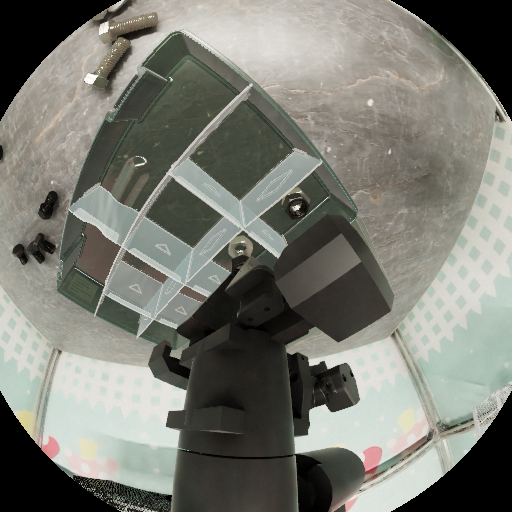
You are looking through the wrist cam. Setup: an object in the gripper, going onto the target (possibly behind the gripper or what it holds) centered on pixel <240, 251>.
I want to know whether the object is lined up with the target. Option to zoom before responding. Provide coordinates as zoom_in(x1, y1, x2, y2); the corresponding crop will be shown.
zoom_in(190, 210, 290, 310)
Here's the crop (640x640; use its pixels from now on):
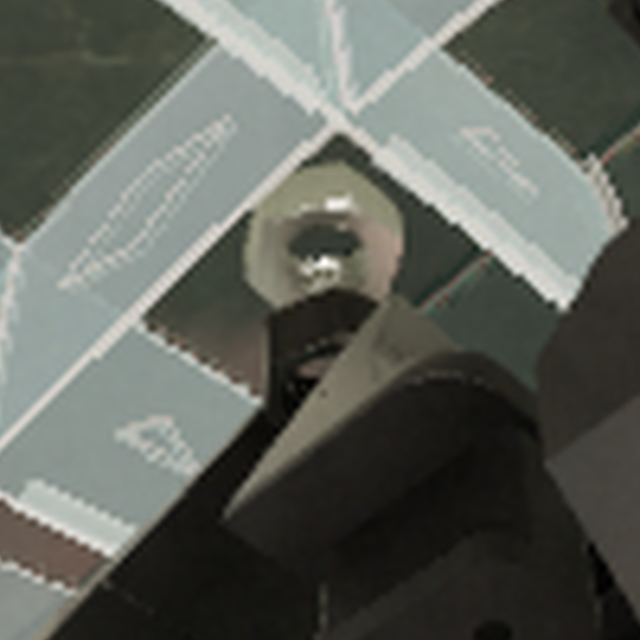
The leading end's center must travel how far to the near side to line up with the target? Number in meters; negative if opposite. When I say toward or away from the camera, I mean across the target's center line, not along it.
0.0021
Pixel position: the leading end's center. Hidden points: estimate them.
[330, 341]
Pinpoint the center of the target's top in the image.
[325, 266]
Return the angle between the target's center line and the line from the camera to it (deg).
37°
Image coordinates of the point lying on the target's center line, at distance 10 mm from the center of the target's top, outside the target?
[330, 306]
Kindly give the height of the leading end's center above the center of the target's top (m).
0.0157 m
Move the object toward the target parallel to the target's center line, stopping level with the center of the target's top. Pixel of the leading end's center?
[324, 277]
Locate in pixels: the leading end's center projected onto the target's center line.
[332, 330]
